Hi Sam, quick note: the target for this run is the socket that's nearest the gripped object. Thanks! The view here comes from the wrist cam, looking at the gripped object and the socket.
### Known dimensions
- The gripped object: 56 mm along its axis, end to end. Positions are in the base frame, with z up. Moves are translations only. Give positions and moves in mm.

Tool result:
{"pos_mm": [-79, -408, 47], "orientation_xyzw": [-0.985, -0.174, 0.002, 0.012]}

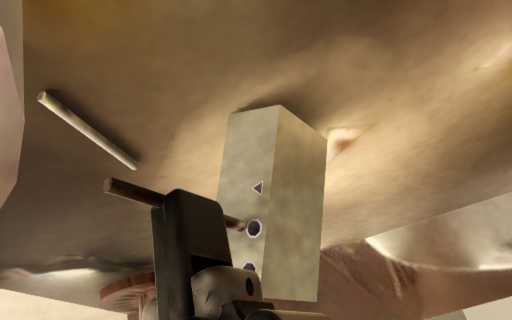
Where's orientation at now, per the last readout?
[-0.985, -0.174, 0.002, 0.012]
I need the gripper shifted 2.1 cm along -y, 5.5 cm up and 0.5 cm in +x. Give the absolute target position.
[-74, -429, 102]
